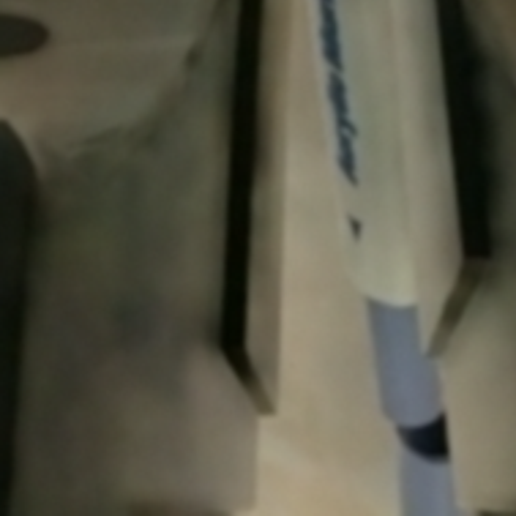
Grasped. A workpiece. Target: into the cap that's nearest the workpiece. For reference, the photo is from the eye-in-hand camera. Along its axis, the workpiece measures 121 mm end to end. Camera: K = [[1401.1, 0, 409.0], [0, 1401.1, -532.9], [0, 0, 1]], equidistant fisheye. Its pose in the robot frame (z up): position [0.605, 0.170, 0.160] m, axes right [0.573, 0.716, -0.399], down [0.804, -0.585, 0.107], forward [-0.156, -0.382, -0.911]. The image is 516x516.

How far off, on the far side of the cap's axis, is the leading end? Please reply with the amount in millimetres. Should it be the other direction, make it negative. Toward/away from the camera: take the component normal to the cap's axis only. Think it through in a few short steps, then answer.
Leading end at x=412, y=403, cap at x=438, y=433
Gap along the axis ≈ 9.7 mm
Pushed straight in, it lands at x=413, y=447
Its miss has a component of 13.1 px towards the camera
Scale that way ≈ 4.56 px/mm
Offset = 13.1 / 4.56 = 2.9 mm
Final answer: -2.9
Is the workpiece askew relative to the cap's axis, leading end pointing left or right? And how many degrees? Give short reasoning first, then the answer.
Leading end at x=412, y=403
50 mm back along its center line: x=381, y=149
If it were straight, that would be at x=403, y=127
The difference has a component of 21.5 px left
At about 8.09 px/mm, that's 21.5 / 8.09 = 2.7 mm
Its back end leans asin(2.7 / 50) = 3° that way, so its leading end points right
Final answer: 3° right
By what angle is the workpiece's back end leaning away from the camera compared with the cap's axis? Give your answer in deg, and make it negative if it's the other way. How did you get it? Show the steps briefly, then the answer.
If it were straight, the workpiece would be seen about 45° from end-on
It's seen about 40° from end-on
Its back end leans 45 - 40 = 5° towards the camera, so its leading end points away from the camera
Final answer: -5
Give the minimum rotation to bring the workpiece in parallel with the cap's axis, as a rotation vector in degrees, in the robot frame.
[-4, -5, -1]
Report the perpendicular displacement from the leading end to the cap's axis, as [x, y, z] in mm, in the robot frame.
[1.3, 1.8, -4.1]
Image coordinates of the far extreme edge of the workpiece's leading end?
x=411, y=380
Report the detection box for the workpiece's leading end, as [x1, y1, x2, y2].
[380, 380, 444, 426]
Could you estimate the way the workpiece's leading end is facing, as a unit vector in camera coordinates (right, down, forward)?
[0.08, 0.98, 0.20]
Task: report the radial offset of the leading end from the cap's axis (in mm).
4.7
